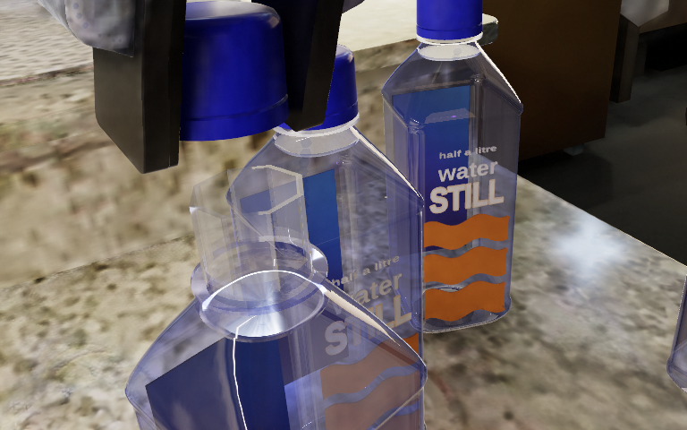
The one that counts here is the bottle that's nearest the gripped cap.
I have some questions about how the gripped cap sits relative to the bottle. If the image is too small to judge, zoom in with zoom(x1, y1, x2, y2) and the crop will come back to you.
zoom(30, 0, 400, 370)
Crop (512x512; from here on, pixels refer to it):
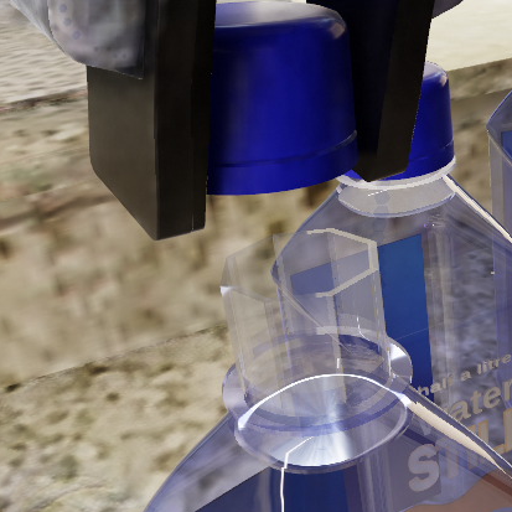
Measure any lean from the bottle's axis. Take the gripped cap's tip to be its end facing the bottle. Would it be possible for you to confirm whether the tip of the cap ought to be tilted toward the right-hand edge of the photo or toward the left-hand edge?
It ought to be tilted toward the right-hand edge.
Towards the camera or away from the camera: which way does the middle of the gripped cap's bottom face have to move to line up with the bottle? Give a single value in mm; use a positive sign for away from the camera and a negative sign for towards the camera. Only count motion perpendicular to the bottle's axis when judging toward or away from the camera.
-5.0
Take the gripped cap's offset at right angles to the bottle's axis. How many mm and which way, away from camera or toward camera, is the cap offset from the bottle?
5.0 mm away from the camera.
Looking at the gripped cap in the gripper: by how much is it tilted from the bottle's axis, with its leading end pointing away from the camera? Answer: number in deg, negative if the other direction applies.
-4
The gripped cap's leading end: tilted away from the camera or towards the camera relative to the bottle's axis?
towards
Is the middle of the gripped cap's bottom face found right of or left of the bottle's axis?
left
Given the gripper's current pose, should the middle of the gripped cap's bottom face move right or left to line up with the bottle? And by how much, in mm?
4.5 mm right
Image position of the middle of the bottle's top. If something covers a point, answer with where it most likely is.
(300, 262)
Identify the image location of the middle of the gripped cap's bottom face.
(255, 163)
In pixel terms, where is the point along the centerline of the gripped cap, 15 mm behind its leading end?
(245, 64)
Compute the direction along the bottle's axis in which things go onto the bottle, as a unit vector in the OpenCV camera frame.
[0.07, 0.88, 0.48]
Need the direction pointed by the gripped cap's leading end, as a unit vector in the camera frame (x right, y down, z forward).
[0.02, 0.91, 0.41]
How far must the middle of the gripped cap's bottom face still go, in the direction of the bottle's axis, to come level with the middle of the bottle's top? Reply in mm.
15.6 mm
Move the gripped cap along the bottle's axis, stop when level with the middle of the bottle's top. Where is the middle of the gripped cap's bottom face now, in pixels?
(270, 253)
